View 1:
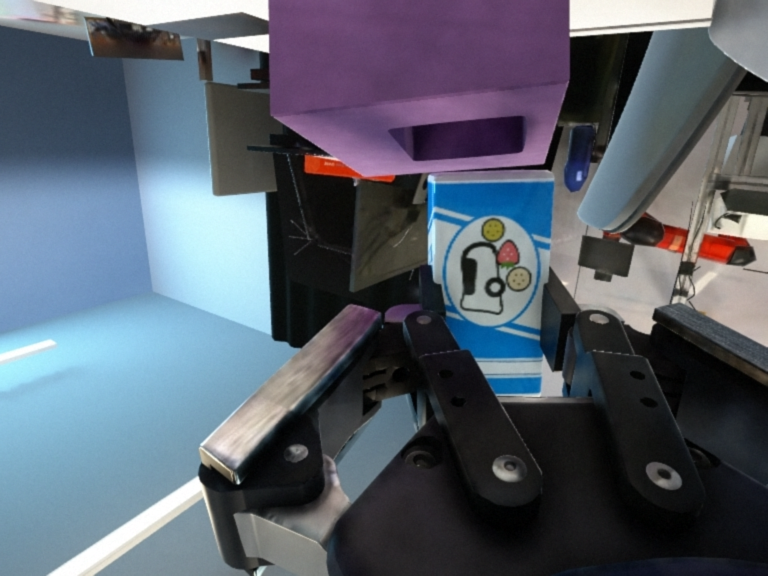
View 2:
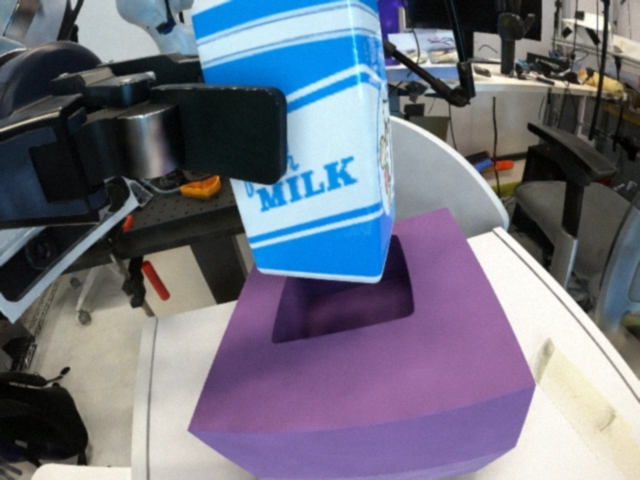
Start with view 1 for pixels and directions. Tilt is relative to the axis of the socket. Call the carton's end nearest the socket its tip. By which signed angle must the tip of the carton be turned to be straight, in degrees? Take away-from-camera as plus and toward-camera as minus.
+13°
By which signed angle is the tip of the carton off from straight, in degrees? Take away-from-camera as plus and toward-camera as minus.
-13°
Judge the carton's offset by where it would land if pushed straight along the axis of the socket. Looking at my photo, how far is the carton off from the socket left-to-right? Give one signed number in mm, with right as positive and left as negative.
+7.8 mm
